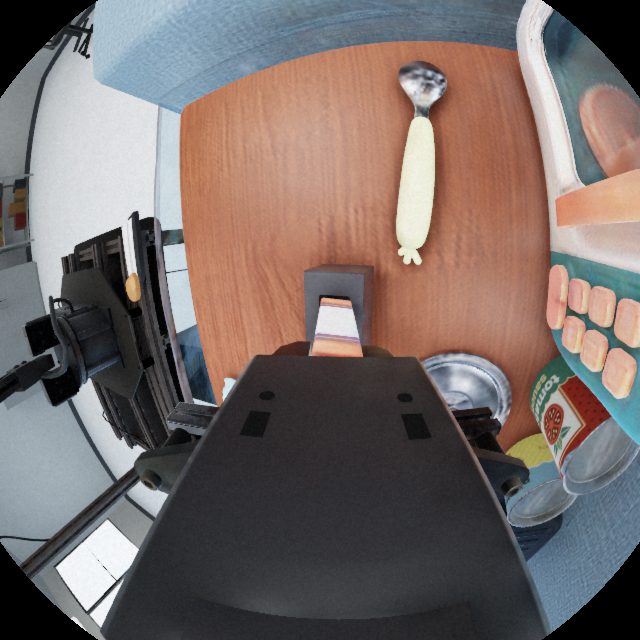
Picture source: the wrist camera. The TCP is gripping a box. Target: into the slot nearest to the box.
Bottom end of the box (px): [331, 337]
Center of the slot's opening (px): [334, 335]
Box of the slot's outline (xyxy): [318, 294, 350, 373]
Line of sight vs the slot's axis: 27°
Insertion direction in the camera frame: [0.34, -0.31, 0.89]
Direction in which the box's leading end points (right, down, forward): [0.05, -0.33, 0.94]
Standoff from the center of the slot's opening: 4.1 mm
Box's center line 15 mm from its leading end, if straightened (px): [323, 347]
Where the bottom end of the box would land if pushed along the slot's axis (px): [333, 335]
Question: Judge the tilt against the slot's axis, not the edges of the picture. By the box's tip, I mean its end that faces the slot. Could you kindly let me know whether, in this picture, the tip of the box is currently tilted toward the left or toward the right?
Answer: The tip is tilted toward the left.
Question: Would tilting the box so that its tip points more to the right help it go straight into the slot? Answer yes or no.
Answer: yes
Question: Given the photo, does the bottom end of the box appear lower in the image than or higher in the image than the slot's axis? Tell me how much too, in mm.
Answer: Higher, 0.3 mm
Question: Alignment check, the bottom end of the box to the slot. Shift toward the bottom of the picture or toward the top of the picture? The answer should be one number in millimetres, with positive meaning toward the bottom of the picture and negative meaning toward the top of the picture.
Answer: +0.3
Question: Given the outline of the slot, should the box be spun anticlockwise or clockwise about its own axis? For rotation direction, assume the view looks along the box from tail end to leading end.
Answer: Anticlockwise
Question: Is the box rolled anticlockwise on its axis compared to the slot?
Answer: No
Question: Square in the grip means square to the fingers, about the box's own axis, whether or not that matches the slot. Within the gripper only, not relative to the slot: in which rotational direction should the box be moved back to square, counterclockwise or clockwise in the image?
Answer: Counterclockwise
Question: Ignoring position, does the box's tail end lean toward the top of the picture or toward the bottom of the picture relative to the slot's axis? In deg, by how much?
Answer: 0°
